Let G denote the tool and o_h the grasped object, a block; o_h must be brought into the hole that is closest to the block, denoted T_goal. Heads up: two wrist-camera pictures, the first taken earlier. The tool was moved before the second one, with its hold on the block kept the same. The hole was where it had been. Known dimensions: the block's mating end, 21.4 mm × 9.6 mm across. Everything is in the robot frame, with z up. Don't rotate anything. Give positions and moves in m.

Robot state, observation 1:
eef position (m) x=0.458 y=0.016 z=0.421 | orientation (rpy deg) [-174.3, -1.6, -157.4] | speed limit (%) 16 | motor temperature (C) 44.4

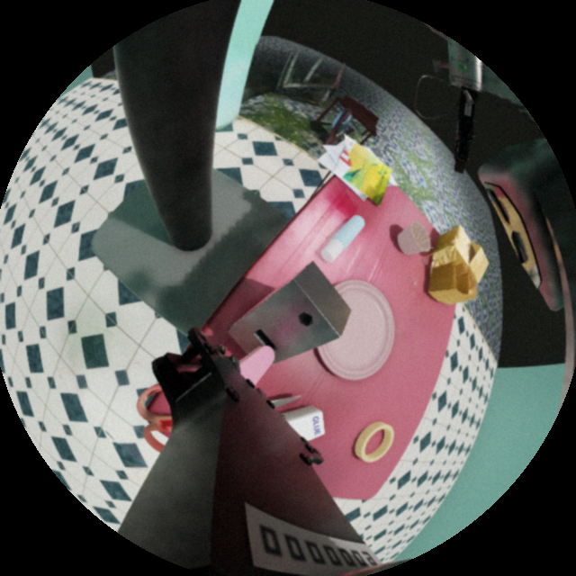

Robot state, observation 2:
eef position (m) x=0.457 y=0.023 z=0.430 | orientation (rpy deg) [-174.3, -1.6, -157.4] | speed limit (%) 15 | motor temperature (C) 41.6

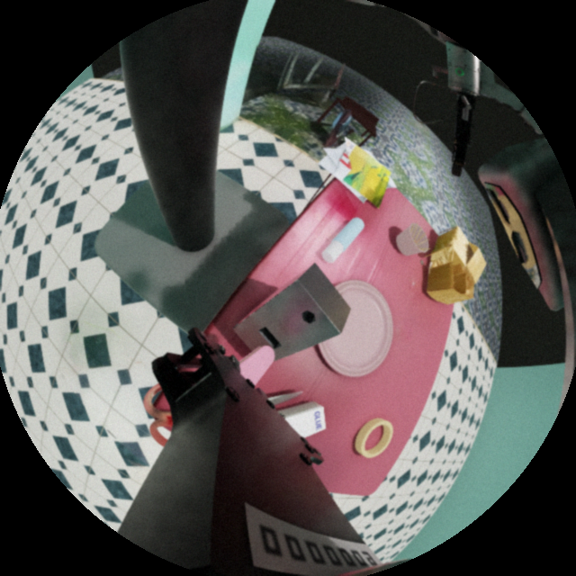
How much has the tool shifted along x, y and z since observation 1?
x=-0.001 y=0.007 z=0.009
